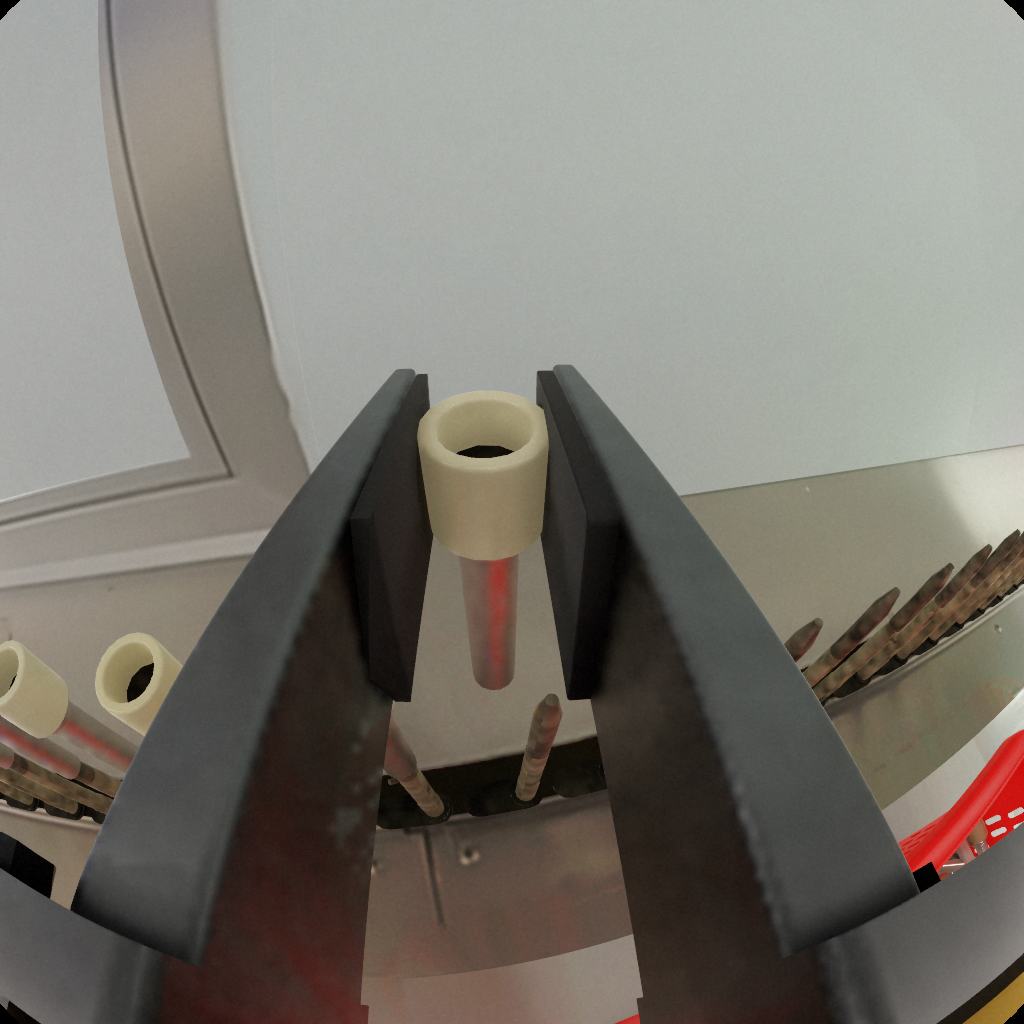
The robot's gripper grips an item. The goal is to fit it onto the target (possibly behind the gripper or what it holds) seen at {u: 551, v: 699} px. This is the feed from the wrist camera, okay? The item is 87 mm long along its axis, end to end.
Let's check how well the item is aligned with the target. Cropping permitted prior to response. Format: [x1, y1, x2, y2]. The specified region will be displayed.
[390, 580, 590, 780]
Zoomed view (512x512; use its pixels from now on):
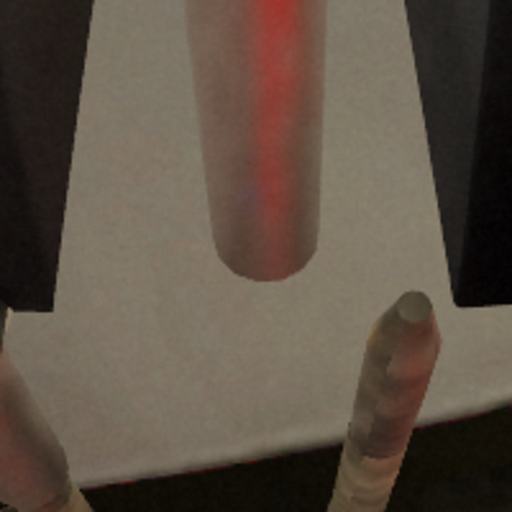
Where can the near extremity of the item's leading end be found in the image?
(258, 282)
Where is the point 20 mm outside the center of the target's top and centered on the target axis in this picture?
(434, 232)
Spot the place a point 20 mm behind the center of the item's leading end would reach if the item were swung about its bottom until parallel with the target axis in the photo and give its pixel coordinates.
(265, 152)
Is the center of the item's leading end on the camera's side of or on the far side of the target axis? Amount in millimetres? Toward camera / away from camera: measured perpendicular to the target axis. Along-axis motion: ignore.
6 mm to the far side
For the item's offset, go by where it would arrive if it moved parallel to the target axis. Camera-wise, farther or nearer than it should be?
Farther
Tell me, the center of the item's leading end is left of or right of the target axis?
left
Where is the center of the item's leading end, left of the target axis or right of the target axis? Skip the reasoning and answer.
left
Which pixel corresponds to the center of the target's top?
(414, 306)
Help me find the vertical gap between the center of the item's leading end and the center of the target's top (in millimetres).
1
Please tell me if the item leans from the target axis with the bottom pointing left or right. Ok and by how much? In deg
1 degree right
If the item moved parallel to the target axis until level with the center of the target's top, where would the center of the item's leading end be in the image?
(265, 239)
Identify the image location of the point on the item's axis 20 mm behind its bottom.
(262, 149)
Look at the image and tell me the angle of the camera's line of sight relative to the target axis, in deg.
22
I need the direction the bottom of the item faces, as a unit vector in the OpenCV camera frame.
[-0.01, 0.70, 0.72]
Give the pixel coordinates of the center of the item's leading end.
(265, 234)
